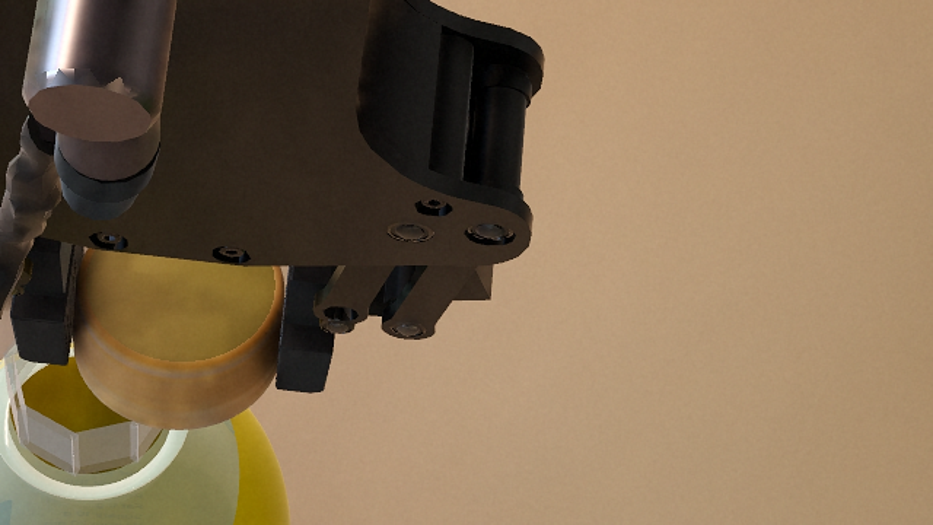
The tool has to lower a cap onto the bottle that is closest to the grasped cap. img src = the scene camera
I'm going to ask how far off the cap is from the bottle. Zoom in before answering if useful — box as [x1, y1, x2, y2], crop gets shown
[0, 35, 490, 525]
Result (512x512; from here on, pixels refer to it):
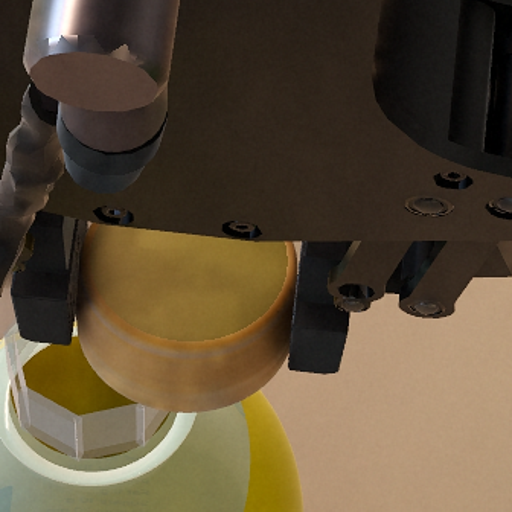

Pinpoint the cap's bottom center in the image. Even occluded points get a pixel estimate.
(186, 320)

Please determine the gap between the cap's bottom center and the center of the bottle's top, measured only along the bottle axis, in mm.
8 mm

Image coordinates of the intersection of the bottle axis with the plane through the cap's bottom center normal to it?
(92, 318)

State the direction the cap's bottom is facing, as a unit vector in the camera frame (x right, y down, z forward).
[-0.12, 0.56, 0.82]

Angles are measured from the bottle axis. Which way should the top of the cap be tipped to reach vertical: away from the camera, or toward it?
toward

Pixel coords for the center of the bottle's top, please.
(93, 345)
